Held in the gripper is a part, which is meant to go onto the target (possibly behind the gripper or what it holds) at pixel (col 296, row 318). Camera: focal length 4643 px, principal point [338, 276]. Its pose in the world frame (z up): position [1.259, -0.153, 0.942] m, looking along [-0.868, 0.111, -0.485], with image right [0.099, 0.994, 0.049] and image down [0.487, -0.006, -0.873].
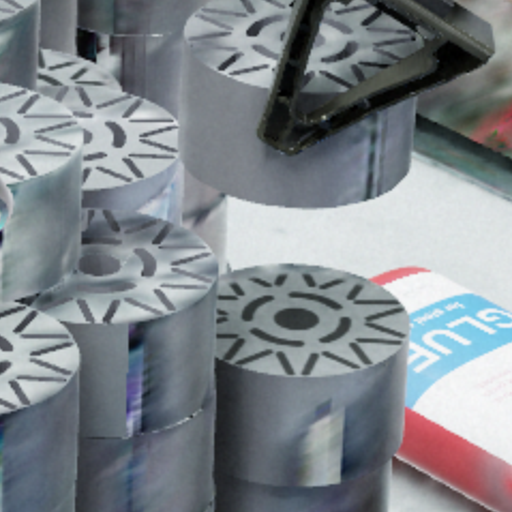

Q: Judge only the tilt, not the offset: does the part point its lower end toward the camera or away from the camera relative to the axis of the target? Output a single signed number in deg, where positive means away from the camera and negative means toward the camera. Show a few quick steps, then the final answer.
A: If it were straight, the part would be seen about 62° from end-on
It's seen about 63° from end-on
Its upper end leans 63 - 62 = 1° away from the camera, so its lower end points toward the camera
=> -1
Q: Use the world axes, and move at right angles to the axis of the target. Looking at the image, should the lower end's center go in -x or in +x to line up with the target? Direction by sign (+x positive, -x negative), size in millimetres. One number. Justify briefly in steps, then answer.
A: Move right ≈ 3.4 mm, along [0.12, 0.99, 0.00]
Move away from the camera ≈ -0.3 mm, along [-0.99, 0.12, 0.00]
x: 3.4 × 0.12 + -0.3 × -0.99 = 0.7 mm
=> +0.7
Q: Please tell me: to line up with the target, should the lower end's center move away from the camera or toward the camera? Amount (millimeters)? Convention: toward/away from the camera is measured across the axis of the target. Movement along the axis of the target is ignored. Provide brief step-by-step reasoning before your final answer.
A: Lower end at [294, 153], target at [296, 318]
Gap along the axis ≈ 60.3 mm
Pushed straight on, it lands at [285, 317]
Its miss has a component of 0.5 px away from the camera
Scale that way ≈ 1.52 px/mm
Offset = 0.5 / 1.52 = 0.3 mm
=> toward, 0.3 mm
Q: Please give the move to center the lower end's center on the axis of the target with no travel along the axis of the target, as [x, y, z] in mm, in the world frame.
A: [0.7, 3.4, 0.0]
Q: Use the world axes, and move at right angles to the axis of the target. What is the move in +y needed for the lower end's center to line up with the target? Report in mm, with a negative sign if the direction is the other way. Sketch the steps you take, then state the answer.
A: Move right ≈ 3.4 mm, along [0.12, 0.99, 0.00]
Move away from the camera ≈ -0.3 mm, along [-0.99, 0.12, 0.00]
y: 3.4 × 0.99 + -0.3 × 0.12 = 3.3 mm
=> +3.3
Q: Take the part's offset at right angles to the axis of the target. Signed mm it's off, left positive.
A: 3.4 mm
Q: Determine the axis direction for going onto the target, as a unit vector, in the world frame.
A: [0.00, 0.00, -1.00]
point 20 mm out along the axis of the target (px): [299, 265]
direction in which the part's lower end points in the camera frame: [-0.07, 0.87, 0.48]
